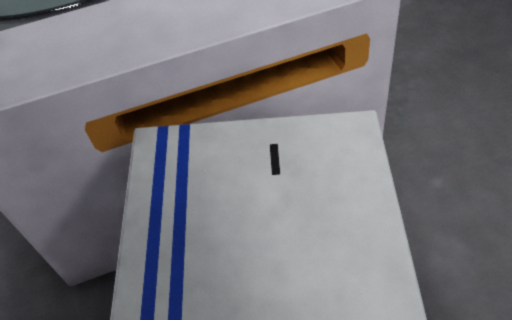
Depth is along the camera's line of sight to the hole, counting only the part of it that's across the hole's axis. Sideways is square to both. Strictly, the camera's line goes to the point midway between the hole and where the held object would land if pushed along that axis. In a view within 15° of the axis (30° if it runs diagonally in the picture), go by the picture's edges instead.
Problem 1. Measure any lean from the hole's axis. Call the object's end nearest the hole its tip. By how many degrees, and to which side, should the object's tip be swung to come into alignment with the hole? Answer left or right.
19 degrees, left
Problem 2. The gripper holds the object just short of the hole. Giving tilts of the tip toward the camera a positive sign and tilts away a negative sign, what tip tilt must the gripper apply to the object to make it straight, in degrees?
-4°
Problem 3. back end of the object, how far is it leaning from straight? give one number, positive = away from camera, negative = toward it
+4°
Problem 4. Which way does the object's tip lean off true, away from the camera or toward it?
Toward
